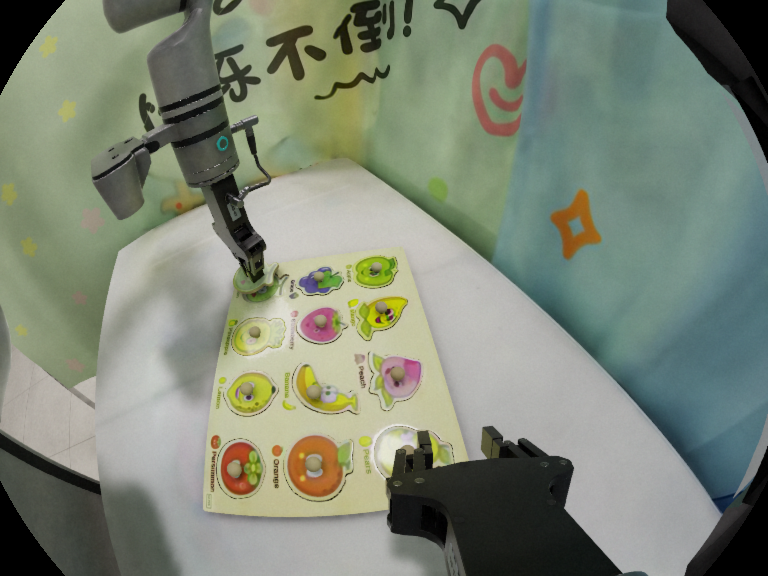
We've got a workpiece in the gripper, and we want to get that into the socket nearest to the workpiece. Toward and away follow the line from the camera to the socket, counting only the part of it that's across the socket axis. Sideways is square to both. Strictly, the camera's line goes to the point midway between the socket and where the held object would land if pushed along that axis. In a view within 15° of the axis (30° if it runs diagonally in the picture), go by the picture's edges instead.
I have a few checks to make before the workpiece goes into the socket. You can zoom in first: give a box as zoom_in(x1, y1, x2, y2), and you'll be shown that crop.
zoom_in(200, 220, 320, 340)
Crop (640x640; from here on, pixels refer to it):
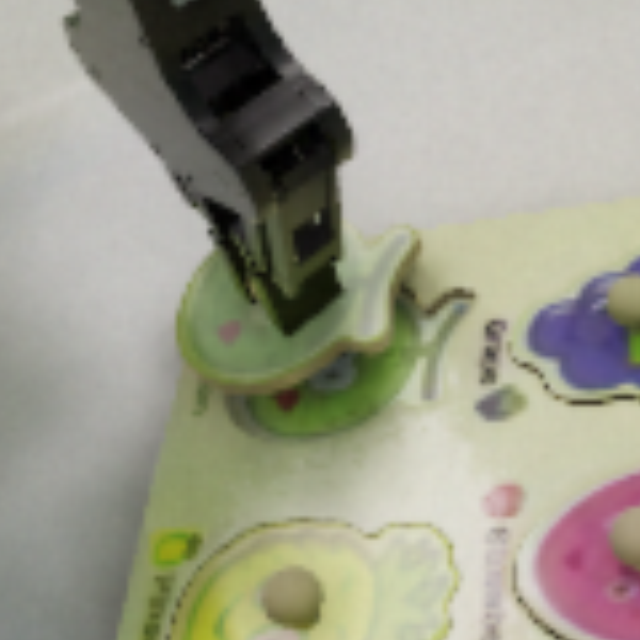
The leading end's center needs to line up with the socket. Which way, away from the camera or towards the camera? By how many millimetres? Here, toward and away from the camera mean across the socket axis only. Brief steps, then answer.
Leading end at (302, 299), socket at (349, 350)
Gap along the axis ≈ 5.9 mm
Pushed straight in, it lands at (309, 316)
Its miss has a component of 47.3 px away from the camera
Scale that way ≈ 2.67 px/mm
Offset = 47.3 / 2.67 = 17.7 mm
So: Towards, 17.7 mm
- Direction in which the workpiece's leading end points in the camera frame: [0.02, 0.63, 0.78]
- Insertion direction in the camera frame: [0.03, 0.70, 0.72]
